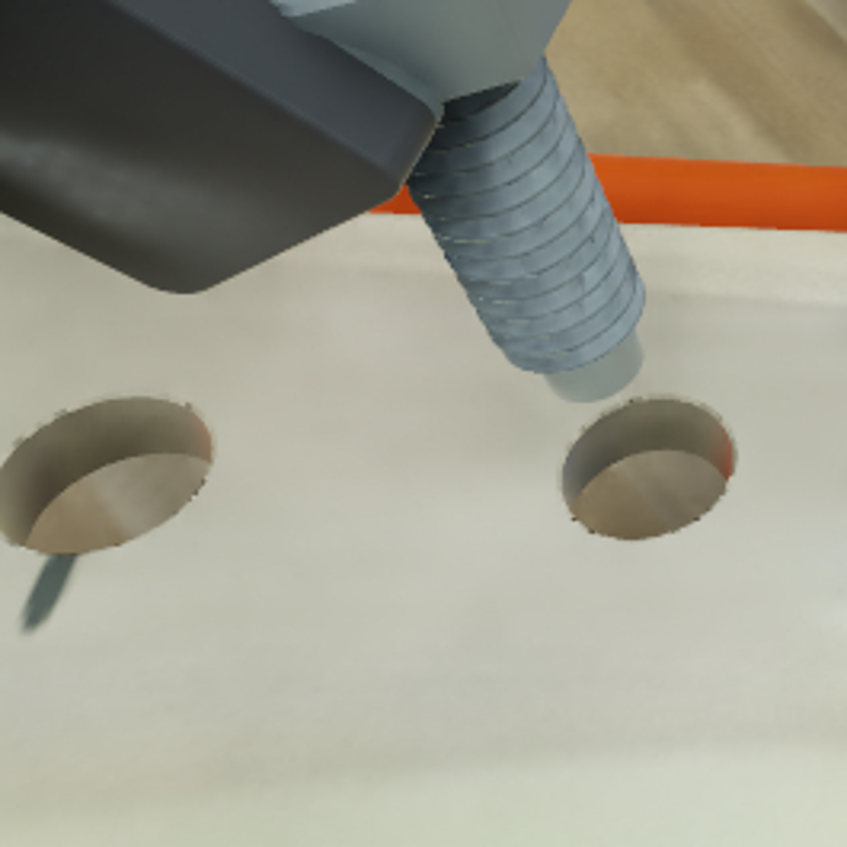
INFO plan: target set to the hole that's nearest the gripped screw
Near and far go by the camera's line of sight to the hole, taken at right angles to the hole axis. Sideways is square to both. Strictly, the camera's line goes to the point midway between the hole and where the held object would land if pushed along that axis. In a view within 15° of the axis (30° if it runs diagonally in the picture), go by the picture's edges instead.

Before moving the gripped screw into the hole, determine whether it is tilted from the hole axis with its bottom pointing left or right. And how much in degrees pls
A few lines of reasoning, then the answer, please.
Bottom at (597, 368)
30 mm back along its center line: (481, 132)
If it were straight, that would be at (577, 146)
The difference has a component of 96.5 px left
At about 16.51 px/mm, that's 96.5 / 16.51 = 5.8 mm
Its tail end leans asin(5.8 / 30) = 11° that way, so its bottom points right
Answer: right, 11°

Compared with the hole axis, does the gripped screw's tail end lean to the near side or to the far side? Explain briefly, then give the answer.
Bottom at (597, 368)
30 mm back along its center line: (481, 132)
If it were straight, that would be at (577, 146)
The difference has a component of 29.5 px to the far side
At about 10.89 px/mm, that's 29.5 / 10.89 = 2.7 mm
Its tail end leans asin(2.7 / 30) = 5° that way, so its bottom points to the near side
Answer: far side

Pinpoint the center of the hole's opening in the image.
(649, 465)

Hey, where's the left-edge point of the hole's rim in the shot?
(560, 482)

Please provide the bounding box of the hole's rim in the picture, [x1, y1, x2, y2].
[560, 397, 733, 537]

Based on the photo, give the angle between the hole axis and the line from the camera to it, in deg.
28°

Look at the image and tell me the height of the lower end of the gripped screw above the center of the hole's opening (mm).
16.8 mm

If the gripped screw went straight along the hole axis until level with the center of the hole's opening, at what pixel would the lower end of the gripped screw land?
(606, 465)

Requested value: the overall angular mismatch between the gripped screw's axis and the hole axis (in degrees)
12°
